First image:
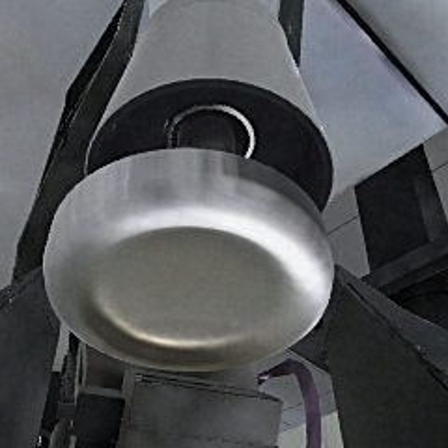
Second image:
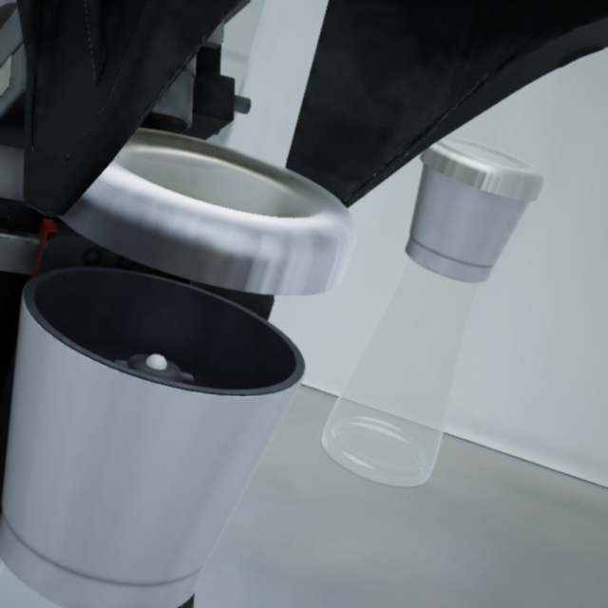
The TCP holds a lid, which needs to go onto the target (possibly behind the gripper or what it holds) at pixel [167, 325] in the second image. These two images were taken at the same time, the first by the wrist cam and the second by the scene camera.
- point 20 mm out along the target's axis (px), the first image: [207, 245]
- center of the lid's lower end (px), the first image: [188, 258]
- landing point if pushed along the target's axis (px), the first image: [192, 199]
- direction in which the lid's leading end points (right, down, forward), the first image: [0.02, -0.76, 0.65]
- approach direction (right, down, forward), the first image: [0.04, -0.76, 0.65]
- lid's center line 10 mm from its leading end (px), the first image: [188, 291]
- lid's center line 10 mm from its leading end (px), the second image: [211, 187]

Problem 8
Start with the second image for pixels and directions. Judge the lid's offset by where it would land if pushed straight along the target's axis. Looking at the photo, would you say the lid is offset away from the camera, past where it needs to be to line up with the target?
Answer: Yes

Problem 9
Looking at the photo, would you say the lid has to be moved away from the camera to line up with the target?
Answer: No

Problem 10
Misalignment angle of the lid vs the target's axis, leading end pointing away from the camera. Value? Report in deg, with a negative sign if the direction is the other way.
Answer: 1
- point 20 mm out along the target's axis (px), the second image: [193, 238]

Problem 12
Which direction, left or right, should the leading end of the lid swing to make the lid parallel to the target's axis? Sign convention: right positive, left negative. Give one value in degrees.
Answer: -1
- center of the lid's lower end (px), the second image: [198, 231]
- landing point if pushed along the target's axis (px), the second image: [173, 316]
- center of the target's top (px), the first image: [209, 186]
